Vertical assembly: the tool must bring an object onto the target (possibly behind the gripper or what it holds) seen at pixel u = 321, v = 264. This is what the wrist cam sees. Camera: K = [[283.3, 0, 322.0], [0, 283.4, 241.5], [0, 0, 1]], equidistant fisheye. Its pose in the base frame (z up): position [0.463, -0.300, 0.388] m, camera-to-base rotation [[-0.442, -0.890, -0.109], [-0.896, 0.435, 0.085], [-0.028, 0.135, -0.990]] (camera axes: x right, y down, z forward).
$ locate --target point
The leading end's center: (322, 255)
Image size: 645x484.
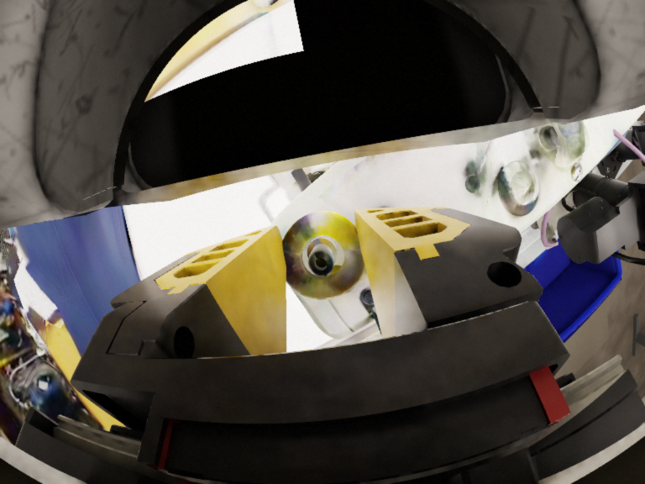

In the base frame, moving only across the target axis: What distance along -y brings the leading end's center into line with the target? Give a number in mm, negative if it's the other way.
-2.4
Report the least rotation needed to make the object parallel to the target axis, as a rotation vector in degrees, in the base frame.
[2, 1, 0]
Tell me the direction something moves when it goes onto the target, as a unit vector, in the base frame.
[0.00, 0.00, -1.00]
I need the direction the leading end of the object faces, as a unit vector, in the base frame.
[0.01, -0.04, -1.00]
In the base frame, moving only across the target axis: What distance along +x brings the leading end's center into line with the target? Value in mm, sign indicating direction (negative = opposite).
-3.6
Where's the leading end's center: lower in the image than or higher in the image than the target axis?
higher
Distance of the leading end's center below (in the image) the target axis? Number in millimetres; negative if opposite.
-4.3
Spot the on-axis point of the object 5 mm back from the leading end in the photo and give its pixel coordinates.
(321, 257)
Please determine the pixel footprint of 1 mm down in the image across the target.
2.3
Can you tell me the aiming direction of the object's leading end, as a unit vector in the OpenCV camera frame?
[0.05, -0.16, 0.99]
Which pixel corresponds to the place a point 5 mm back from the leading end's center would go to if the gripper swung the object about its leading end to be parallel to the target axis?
(321, 257)
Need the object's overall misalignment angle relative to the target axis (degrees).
2°
